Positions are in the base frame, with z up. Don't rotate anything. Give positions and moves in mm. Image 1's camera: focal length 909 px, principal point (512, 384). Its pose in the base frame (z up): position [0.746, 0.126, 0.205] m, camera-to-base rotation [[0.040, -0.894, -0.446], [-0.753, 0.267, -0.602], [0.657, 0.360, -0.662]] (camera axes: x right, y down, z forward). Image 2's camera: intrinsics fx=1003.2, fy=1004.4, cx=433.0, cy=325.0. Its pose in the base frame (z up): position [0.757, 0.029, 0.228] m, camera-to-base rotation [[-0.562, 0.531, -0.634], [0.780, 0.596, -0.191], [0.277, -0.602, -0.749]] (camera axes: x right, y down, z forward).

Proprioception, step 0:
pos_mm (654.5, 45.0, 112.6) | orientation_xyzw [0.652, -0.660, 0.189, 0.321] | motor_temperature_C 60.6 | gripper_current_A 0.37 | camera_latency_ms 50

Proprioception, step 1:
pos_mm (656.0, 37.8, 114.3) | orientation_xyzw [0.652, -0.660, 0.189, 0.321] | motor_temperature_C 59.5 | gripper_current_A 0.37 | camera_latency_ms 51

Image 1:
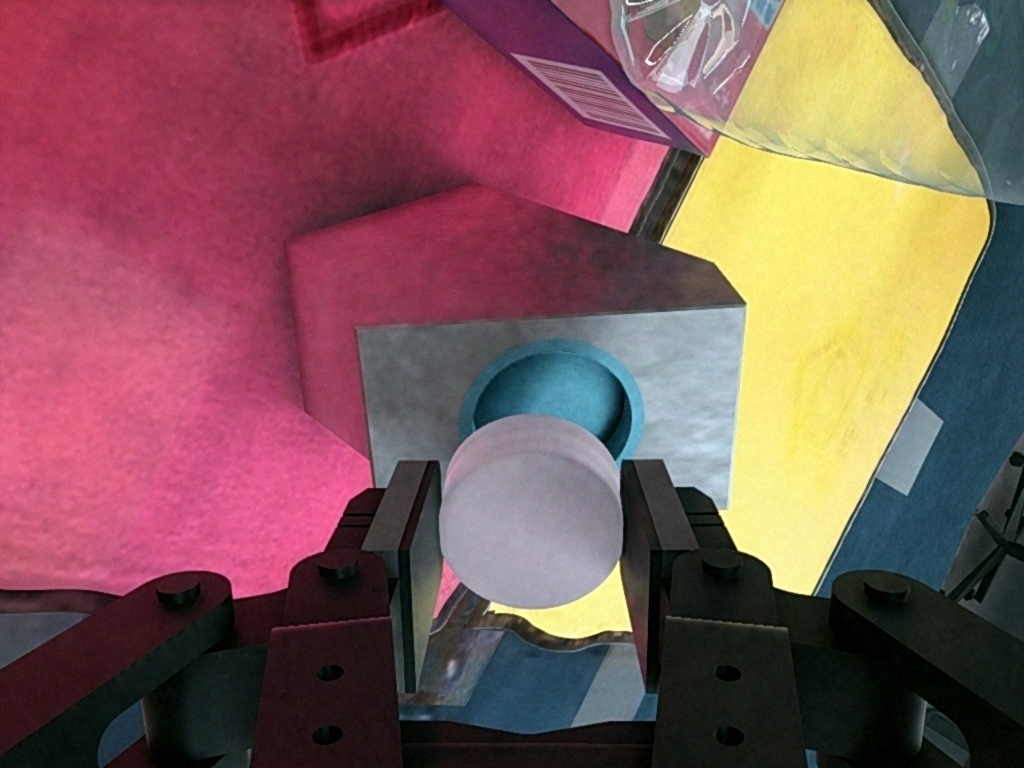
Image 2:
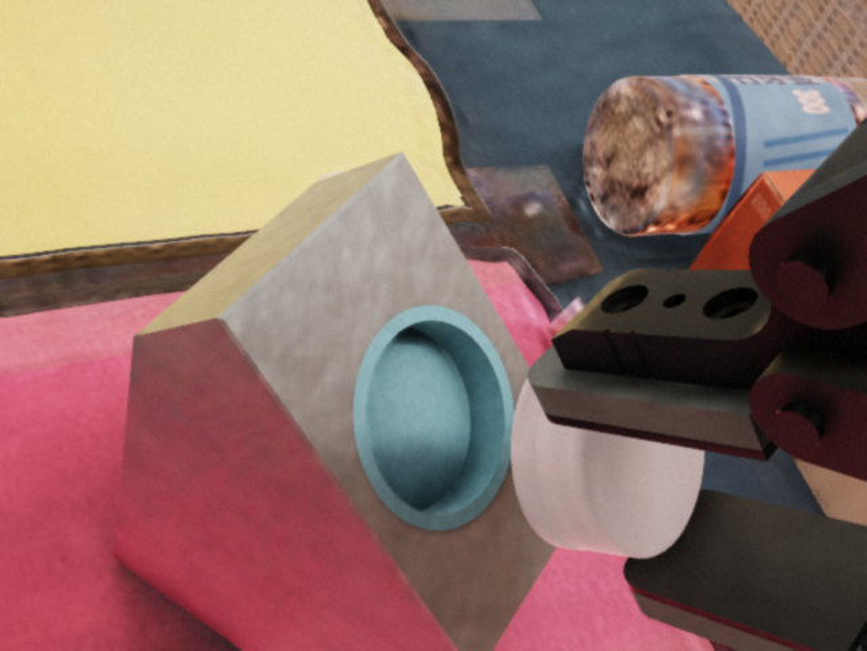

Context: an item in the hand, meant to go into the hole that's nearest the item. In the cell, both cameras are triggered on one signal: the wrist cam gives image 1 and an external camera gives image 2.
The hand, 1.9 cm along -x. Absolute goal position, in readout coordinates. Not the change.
(637.0, 37.8, 114.3)

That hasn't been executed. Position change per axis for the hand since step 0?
(1.5, -7.2, 1.7)

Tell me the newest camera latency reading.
51 ms

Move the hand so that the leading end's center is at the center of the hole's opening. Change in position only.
(-0.7, -21.3, -17.2)
